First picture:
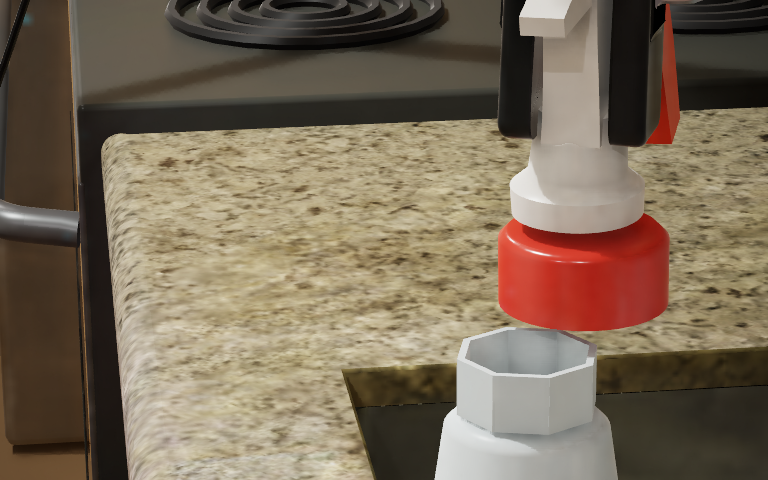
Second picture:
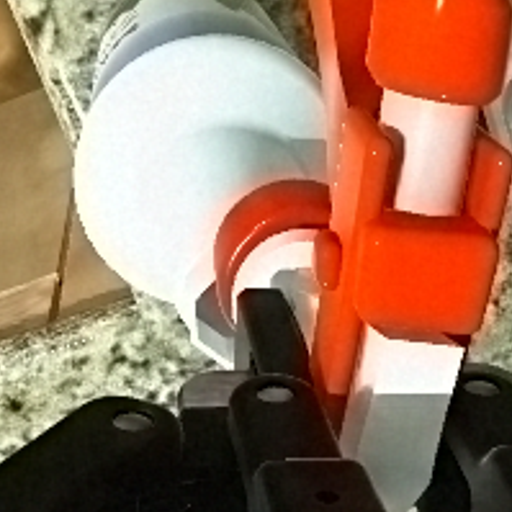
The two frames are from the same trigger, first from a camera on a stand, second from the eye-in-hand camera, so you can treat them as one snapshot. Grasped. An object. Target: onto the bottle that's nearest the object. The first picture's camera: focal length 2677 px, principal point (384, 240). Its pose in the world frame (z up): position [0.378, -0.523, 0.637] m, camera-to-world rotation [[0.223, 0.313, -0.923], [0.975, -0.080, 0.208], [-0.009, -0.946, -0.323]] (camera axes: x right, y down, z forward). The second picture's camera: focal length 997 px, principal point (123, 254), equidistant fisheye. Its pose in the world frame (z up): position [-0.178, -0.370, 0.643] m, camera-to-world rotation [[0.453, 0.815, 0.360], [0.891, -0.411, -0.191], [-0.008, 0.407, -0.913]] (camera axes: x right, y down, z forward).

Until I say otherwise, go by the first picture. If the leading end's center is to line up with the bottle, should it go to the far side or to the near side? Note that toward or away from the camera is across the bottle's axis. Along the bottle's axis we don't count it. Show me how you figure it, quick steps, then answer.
The first picture: leading end at (583, 300), bottle at (527, 351)
The second picture: leading end at (292, 254), bottle at (248, 315)
Let g be the gap along the axis, d the offset away from the first picture's camera, and s the offset to the right in the first picture
s ≈ 10.5 mm
In the first picture it looks 10.2 mm out along the axis: 0.93 g + 0.36 d = 10.2
In the second picture it looks -10.3 mm out along the axis: 0.47 g - 0.88 d + 0.06 s = -10.3
Solving: g = 5.1 mm, d = 15.1 mm
=> near side

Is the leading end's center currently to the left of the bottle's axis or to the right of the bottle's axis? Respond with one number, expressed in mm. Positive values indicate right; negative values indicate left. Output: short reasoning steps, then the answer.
Leading end at (583, 300), bottle at (527, 351)
Gap along the axis ≈ 5.1 mm
Pushed straight on, it lands at (582, 324)
Its miss has a component of 54.9 px right
Scale that way ≈ 5.21 px/mm
Offset = 54.9 / 5.21 = 10.5 mm
=> 10.5

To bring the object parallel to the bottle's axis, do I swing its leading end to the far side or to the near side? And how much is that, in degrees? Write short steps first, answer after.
If it were straight, the object would be seen about 70° from end-on
It's seen about 69° from end-on
Its tail end leans 70 - 69 = 1° to the near side, so its leading end points to the far side
=> 1° to the near side
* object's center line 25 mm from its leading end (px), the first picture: (584, 177)
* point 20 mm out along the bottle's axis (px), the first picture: (528, 252)
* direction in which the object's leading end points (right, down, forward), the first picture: [0.02, 0.94, 0.34]
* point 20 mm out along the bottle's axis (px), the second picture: (259, 362)
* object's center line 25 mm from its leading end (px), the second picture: (311, 311)
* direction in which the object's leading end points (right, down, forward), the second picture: [0.01, -0.42, 0.91]
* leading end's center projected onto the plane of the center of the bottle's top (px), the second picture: (288, 244)

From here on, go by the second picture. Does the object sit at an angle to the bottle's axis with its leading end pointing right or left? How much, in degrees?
1° right

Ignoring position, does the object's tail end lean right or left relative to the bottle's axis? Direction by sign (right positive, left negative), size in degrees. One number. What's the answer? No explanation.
-1

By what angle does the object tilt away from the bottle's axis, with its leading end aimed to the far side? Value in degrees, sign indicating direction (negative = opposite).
-1
